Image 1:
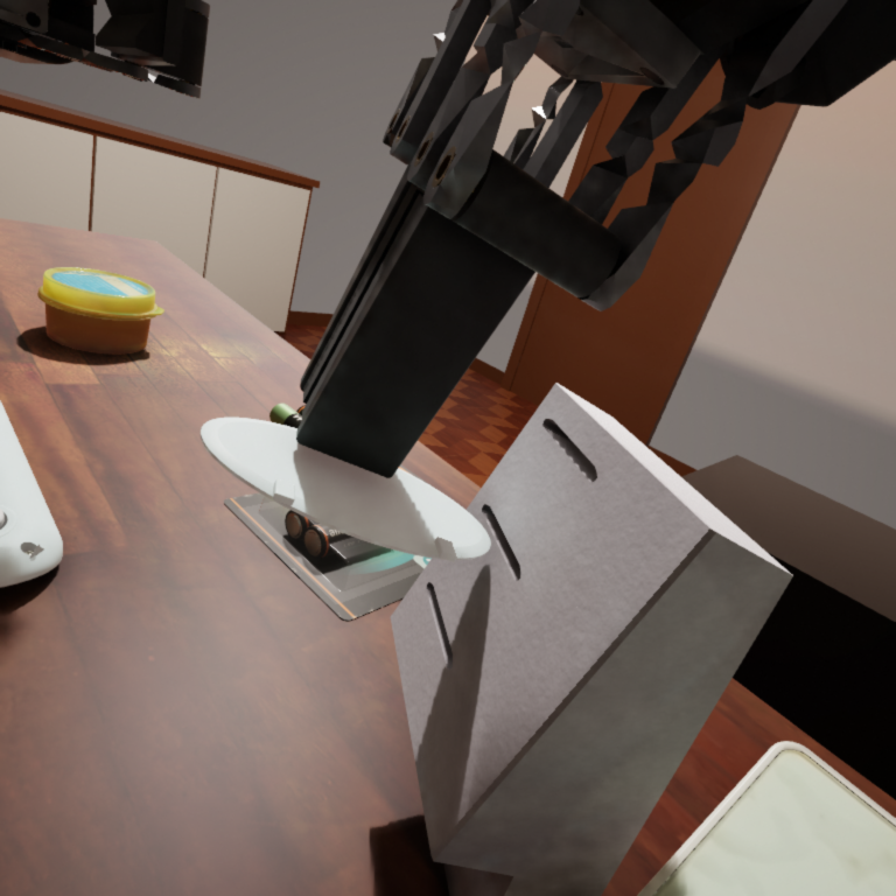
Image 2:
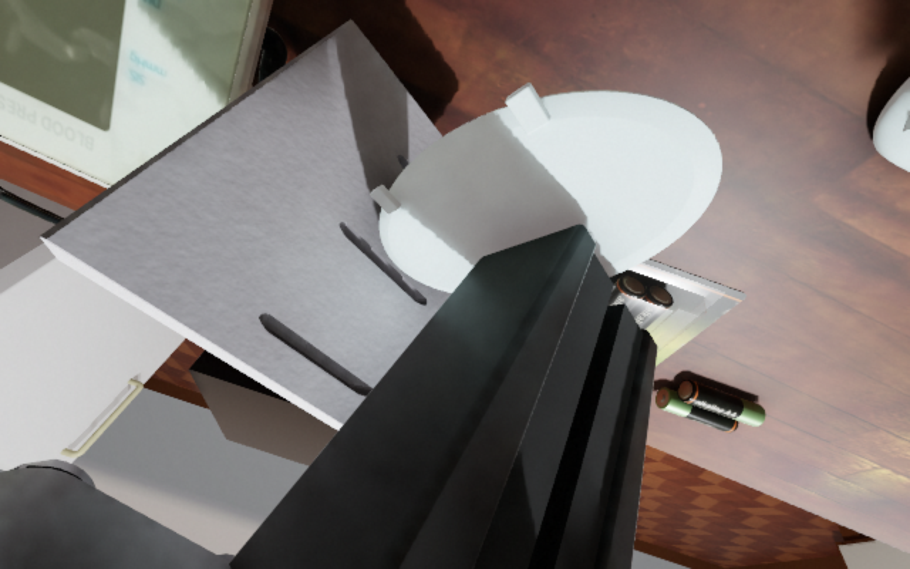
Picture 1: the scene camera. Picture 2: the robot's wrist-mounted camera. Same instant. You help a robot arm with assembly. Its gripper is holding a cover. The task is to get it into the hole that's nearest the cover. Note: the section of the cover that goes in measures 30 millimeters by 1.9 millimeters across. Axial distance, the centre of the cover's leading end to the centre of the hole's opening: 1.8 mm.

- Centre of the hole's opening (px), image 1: [500, 538]
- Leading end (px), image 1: [488, 537]
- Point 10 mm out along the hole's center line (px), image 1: [466, 522]
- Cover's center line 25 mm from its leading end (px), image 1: [396, 502]
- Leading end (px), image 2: [397, 265]
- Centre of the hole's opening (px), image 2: [385, 267]
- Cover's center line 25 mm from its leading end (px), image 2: [466, 239]
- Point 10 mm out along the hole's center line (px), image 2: [408, 260]
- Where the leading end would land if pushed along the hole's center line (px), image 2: [393, 266]
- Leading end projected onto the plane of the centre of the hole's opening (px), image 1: [494, 539]

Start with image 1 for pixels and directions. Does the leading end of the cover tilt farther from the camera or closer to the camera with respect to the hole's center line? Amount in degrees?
1° closer

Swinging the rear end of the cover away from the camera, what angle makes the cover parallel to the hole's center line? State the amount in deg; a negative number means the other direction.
-1

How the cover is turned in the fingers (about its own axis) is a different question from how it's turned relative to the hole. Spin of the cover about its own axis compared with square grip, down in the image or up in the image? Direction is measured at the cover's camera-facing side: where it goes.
Up

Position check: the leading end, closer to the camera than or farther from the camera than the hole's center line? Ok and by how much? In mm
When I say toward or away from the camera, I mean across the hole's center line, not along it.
2.2 mm farther

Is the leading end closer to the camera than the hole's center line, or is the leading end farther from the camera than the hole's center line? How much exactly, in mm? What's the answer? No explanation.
2.2 mm farther

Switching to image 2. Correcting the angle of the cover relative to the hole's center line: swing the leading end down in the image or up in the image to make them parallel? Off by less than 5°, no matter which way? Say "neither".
neither

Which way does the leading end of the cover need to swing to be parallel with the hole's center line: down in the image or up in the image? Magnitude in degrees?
2° up
